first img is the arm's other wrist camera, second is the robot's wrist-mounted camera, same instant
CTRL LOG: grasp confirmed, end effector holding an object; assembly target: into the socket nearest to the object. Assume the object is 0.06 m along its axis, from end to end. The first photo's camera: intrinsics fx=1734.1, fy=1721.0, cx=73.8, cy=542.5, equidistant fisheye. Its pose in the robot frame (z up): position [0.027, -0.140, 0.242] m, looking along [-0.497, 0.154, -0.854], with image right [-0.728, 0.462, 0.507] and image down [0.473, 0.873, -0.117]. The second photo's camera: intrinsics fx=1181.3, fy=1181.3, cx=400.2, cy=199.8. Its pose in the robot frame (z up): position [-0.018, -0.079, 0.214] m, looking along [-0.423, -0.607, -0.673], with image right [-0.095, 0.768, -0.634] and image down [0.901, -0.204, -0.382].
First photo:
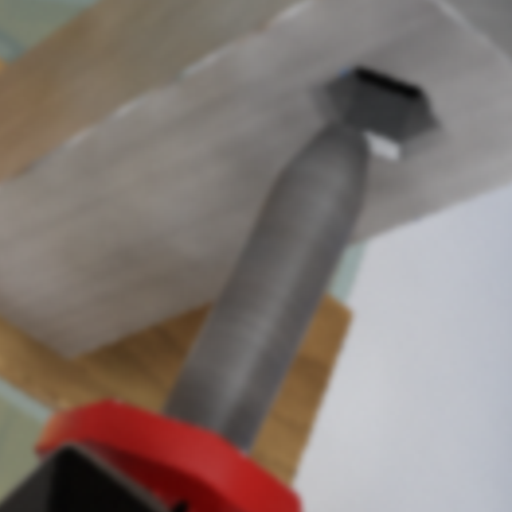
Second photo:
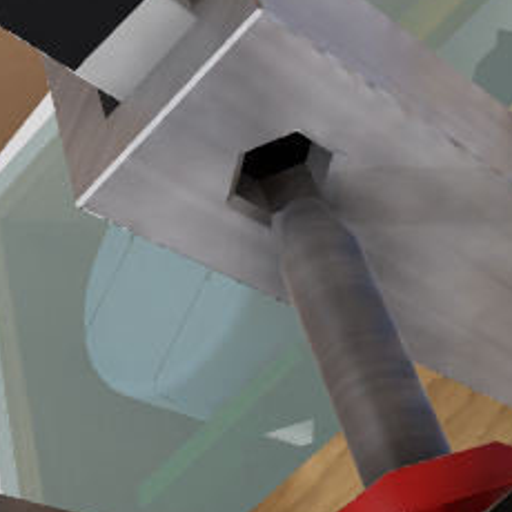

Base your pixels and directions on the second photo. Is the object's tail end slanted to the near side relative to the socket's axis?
No
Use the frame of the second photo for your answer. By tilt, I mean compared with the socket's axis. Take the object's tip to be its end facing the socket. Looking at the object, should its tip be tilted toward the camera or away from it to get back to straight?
away
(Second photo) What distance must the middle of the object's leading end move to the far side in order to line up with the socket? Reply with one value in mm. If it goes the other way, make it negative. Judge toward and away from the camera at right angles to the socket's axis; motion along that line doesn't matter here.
-1.6
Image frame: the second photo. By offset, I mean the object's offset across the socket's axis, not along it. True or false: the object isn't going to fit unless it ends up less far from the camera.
True
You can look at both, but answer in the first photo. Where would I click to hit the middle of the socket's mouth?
(377, 113)
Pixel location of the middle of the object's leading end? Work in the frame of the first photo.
(348, 135)
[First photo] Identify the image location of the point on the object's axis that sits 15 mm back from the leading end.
(261, 315)
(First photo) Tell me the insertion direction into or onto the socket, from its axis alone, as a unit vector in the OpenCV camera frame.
[0.36, -0.87, 0.33]
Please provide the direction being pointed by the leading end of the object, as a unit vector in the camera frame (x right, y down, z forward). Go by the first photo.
[0.43, -0.85, 0.30]
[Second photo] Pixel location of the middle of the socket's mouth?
(286, 179)
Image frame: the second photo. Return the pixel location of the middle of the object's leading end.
(300, 209)
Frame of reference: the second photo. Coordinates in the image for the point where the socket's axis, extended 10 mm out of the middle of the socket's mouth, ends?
(325, 271)
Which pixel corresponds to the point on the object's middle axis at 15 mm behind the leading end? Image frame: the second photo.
(365, 367)
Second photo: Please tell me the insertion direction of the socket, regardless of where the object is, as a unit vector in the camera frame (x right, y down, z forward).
[-0.34, -0.65, 0.68]
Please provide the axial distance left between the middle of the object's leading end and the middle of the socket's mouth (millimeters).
1.9
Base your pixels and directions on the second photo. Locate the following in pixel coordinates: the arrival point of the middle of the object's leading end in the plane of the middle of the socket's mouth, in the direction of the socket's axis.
(293, 193)
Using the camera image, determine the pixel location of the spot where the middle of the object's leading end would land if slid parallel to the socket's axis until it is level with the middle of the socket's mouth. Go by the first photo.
(356, 113)
